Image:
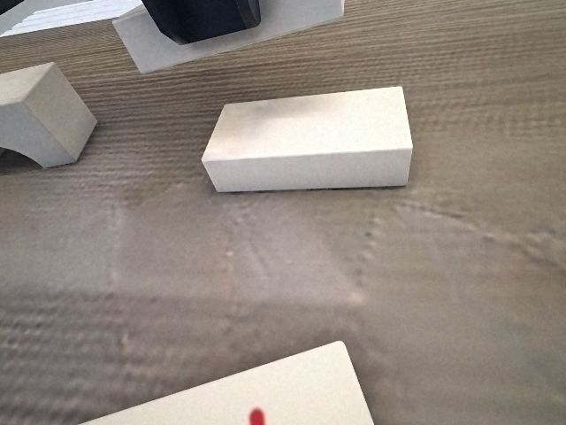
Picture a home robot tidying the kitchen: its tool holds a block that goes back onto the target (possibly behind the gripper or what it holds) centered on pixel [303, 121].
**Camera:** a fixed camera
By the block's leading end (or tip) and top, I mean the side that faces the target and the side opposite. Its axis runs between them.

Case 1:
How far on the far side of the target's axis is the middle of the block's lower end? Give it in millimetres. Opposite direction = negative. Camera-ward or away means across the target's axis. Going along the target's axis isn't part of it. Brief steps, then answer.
Leading end at (244, 32), target at (303, 121)
Gap along the axis ≈ 21.2 mm
Pushed straight on, it lands at (261, 95)
Its miss has a component of 35.3 px to the far side
Scale that way ≈ 1.68 px/mm
Offset = 35.3 / 1.68 = 21.0 mm
Answer: 21.0

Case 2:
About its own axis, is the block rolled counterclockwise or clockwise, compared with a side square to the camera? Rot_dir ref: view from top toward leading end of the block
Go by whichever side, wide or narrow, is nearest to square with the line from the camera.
clockwise

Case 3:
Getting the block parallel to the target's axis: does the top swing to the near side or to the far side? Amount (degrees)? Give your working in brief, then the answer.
If it were straight, the block would be seen about 70° from end-on
It's seen about 79° from end-on
Its top leans 79 - 70 = 9° to the far side, so its leading end points to the near side
Answer: near side, 9 degrees

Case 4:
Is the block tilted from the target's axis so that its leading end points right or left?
right

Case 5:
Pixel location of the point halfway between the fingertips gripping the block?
(237, 14)

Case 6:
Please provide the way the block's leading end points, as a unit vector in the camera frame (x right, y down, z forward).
[0.28, 0.70, 0.65]

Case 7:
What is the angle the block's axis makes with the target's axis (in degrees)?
9 degrees
